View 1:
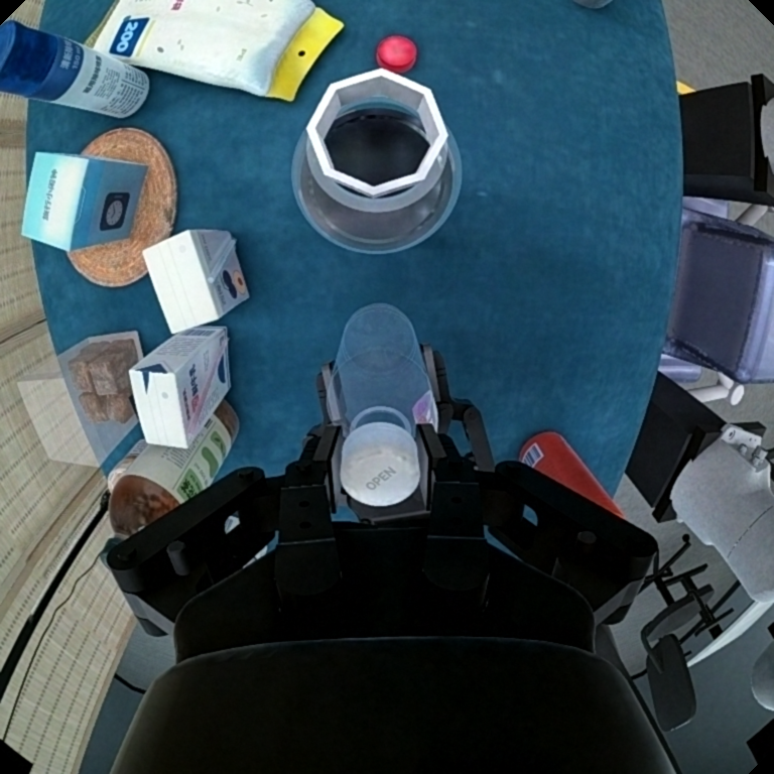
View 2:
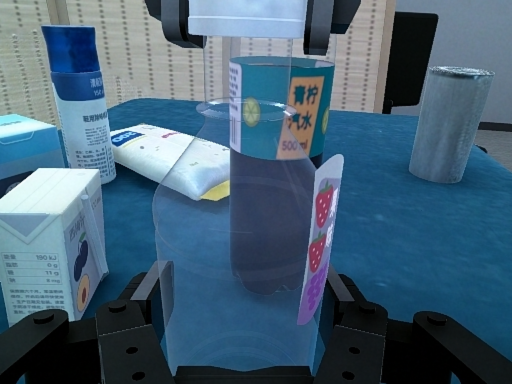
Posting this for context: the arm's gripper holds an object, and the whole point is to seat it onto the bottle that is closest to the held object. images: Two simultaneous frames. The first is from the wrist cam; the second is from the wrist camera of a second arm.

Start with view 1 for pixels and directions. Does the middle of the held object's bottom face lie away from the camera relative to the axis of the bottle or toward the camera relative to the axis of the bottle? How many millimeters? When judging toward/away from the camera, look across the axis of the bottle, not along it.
Toward, 2.4 mm

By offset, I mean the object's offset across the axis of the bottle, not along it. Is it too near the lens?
Yes
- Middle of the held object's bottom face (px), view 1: (379, 454)
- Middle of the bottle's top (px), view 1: (380, 434)
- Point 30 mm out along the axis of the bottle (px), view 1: (381, 474)
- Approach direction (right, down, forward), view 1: [-0.03, -0.44, 0.90]
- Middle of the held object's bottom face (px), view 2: (248, 35)
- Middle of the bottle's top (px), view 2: (246, 104)
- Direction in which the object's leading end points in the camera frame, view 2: [-0.03, 0.91, 0.42]
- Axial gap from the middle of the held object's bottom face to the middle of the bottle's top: 18.8 mm
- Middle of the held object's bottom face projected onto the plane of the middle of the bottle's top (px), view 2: (246, 102)
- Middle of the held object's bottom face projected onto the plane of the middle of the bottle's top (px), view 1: (379, 430)

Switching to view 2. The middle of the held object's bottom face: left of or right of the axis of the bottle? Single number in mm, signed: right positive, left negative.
-0.2

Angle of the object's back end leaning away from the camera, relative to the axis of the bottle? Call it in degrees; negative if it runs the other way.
1

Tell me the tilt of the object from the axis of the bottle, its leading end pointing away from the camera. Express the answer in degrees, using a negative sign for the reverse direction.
-1
